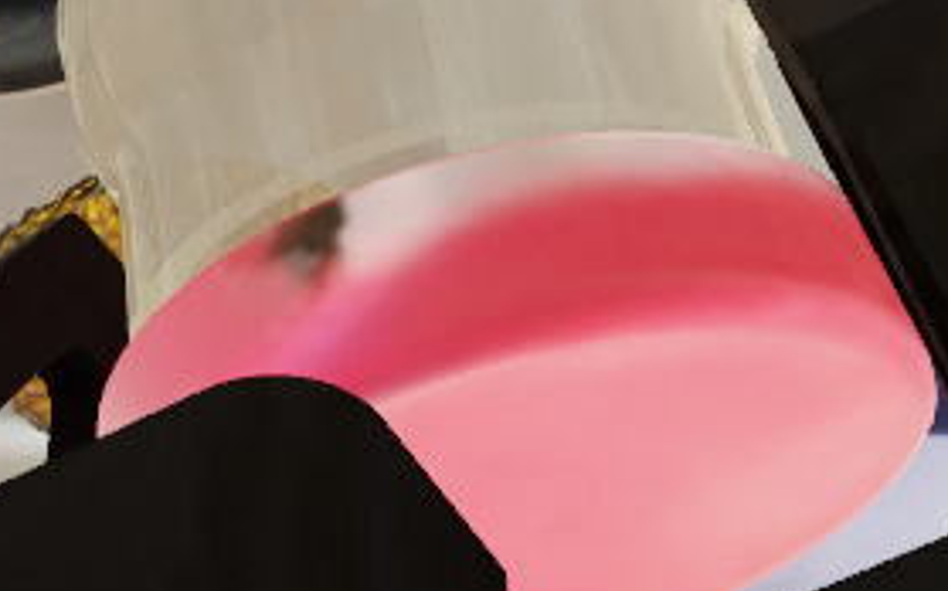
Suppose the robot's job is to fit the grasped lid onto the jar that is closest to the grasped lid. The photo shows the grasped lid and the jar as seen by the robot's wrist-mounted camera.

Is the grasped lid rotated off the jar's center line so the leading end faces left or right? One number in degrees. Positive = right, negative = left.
-1
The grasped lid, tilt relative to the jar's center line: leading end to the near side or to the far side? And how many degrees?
Far side, 3°
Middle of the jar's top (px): (485, 310)
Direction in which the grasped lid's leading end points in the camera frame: [-0.25, -0.71, 0.65]
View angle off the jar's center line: 61°
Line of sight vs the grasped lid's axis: 61°
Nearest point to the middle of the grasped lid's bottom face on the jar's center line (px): (498, 368)
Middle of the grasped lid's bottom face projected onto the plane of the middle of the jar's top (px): (488, 309)
